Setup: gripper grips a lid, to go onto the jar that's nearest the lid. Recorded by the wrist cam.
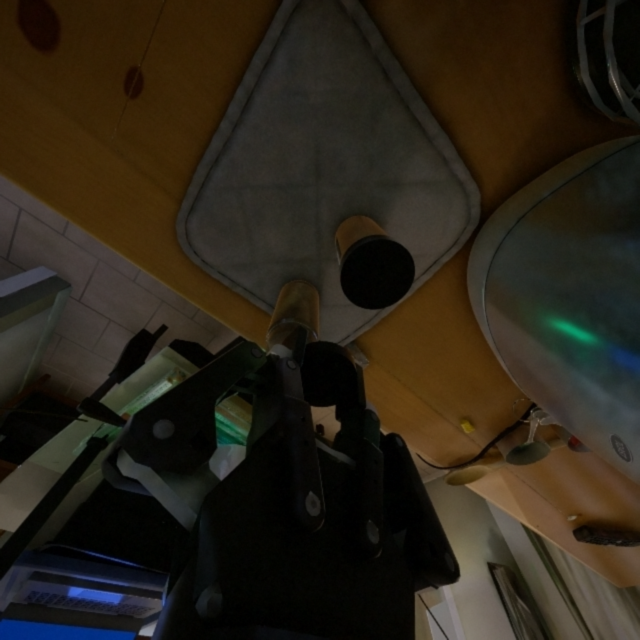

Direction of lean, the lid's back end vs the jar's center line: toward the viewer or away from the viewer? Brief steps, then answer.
If it were straight, the lid would be seen about 43° from end-on
It's seen about 37° from end-on
Its back end leans 43 - 37 = 6° toward the viewer, so its leading end points away from the viewer
Answer: toward

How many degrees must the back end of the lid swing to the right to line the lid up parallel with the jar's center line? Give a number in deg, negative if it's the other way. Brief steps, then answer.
Leading end at [321, 370]
10 mm back along its center line: [322, 380]
If it were straight, that would be at [321, 381]
The difference has a component of 0.2 px to the right
At about 1.64 px/mm, that's 0.2 / 1.64 = 0.1 mm
Its back end leans asin(0.1 / 10) = 1° that way, so its leading end points to the left
Answer: -1

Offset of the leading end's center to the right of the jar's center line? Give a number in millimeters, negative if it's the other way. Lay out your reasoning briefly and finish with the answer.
Leading end at [321, 370], jar at [290, 352]
Gap along the axis ≈ 17.9 mm
Pushed straight on, it lands at [321, 352]
Its miss has a component of 30.9 px to the right
Scale that way ≈ 1.42 px/mm
Offset = 30.9 / 1.42 = 21.8 mm
Answer: 21.8
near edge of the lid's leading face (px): [325, 340]
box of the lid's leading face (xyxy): [288, 340, 355, 396]
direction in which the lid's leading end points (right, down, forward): [-0.02, -0.42, 0.91]
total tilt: 7 degrees
